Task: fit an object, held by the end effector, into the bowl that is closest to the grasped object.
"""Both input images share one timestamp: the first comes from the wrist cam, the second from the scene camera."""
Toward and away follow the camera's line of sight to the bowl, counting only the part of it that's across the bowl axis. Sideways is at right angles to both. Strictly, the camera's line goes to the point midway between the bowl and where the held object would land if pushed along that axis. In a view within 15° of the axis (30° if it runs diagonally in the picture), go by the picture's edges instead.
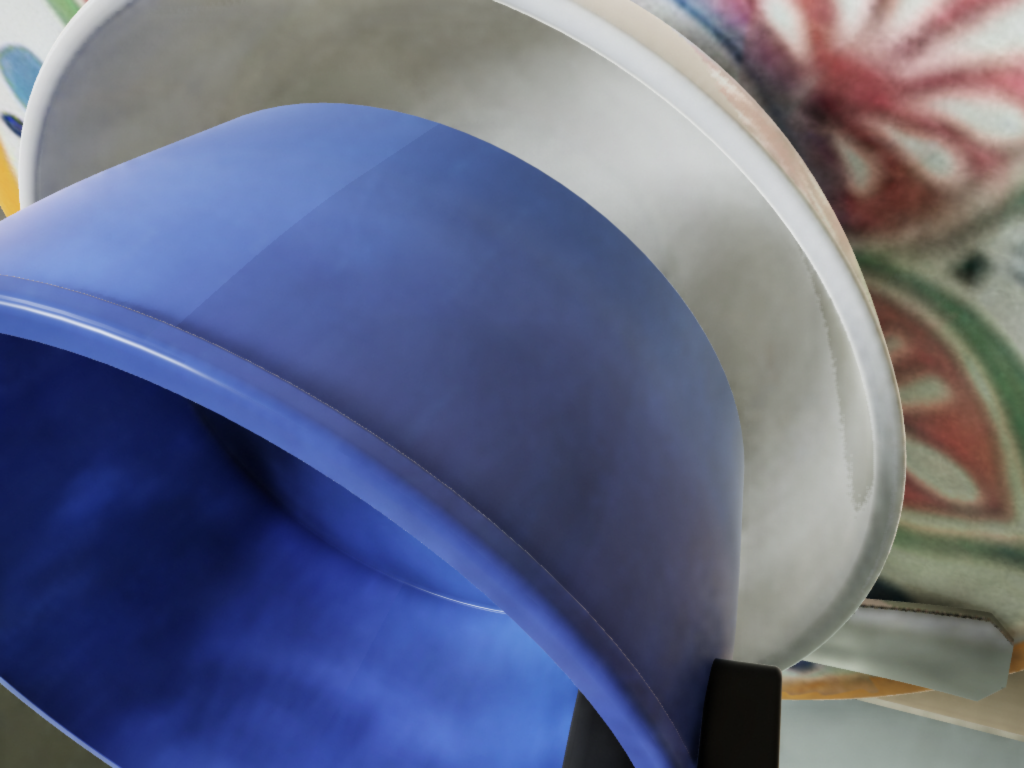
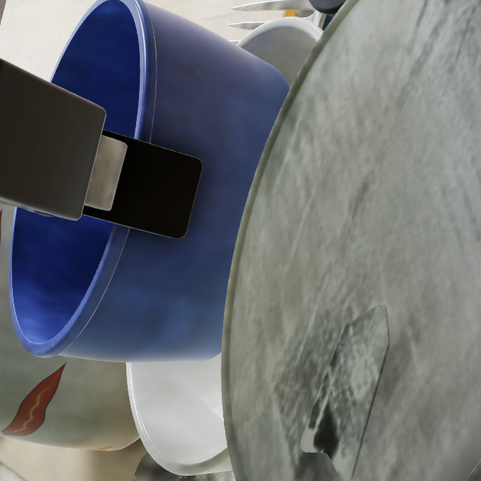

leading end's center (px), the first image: (424, 399)
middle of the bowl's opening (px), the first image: (414, 414)
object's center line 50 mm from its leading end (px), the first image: (226, 692)
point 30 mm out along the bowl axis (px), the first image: (314, 558)
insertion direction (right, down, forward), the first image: [0.39, -0.63, 0.68]
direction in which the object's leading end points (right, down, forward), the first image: [0.38, -0.64, 0.66]
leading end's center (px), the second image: (226, 211)
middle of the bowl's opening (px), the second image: (225, 241)
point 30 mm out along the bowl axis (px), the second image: (137, 217)
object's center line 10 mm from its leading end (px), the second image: (196, 204)
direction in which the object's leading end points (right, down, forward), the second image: [0.89, 0.22, 0.40]
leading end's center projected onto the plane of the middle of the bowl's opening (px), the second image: (240, 215)
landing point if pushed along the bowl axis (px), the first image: (439, 378)

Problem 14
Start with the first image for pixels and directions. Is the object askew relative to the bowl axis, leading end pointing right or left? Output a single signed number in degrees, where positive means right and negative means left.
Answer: -0.6

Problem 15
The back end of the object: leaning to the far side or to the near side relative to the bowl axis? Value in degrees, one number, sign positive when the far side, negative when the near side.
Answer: 0.8

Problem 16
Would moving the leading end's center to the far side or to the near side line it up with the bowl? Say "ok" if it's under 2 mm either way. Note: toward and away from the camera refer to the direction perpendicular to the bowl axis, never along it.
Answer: far side

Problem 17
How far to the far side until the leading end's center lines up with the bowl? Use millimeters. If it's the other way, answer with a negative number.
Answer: 10.4

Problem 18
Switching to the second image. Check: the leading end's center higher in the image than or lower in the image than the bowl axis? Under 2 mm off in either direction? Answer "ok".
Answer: higher

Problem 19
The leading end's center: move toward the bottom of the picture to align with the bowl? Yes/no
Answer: yes

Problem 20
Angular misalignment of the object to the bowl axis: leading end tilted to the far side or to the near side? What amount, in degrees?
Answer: 0.0°
